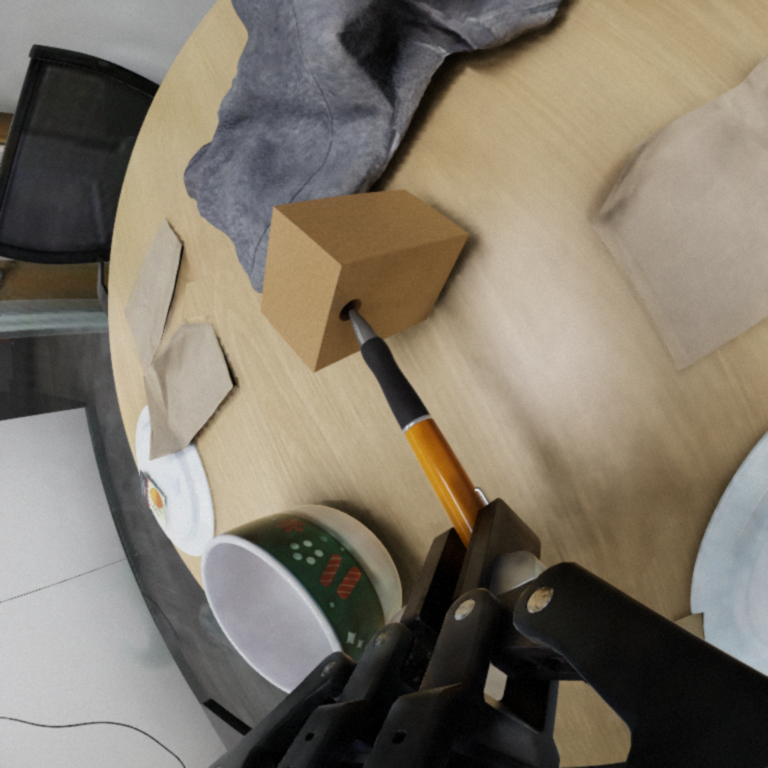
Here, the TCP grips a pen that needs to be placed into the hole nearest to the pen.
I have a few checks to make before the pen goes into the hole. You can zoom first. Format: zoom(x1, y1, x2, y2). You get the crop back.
zoom(310, 270, 430, 390)
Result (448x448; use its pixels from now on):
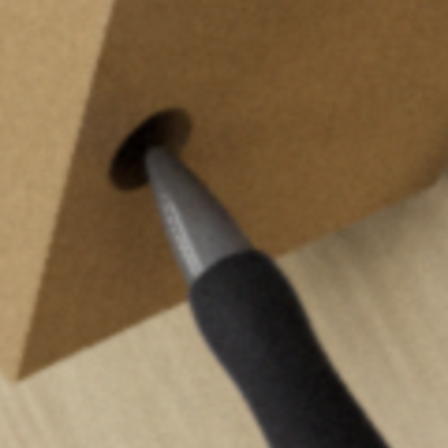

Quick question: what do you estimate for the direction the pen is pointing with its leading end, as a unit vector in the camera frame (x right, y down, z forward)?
[-0.45, -0.80, 0.40]

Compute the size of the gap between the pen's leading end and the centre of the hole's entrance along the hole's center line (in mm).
0

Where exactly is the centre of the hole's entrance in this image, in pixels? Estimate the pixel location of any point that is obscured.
(150, 150)

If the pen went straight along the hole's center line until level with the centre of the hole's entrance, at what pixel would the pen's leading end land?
(152, 149)

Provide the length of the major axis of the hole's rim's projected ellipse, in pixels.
106

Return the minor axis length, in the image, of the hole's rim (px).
51

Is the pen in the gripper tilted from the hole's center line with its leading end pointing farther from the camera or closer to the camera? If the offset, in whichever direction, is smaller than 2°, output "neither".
Farther

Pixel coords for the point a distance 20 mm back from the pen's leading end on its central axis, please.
(239, 298)

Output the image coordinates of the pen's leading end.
(155, 152)

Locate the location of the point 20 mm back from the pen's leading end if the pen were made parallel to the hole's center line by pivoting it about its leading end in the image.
(282, 276)

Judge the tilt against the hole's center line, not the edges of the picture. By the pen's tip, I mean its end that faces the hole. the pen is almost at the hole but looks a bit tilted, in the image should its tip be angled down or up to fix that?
its tip should be angled down.

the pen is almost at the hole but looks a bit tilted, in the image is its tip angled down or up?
its tip is angled up.
